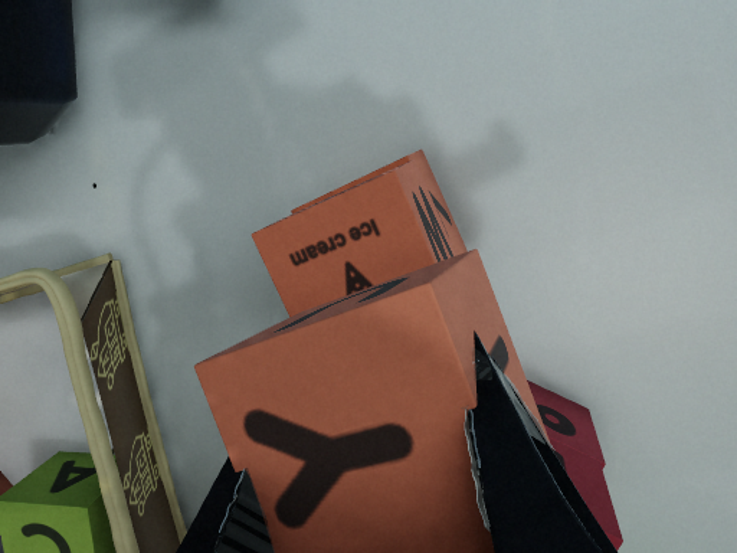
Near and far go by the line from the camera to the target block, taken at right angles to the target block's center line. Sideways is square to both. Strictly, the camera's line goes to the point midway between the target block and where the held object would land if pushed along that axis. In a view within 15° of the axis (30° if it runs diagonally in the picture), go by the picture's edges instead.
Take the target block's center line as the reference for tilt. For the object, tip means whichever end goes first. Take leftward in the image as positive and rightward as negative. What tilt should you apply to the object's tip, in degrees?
9°
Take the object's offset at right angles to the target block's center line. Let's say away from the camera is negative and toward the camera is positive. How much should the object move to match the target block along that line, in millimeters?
+2 mm
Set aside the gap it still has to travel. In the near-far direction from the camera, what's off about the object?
It's too far from the camera.
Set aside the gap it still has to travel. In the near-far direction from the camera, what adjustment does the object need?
Move it nearer the camera.
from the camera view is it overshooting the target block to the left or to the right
to the right
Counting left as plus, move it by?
28 mm
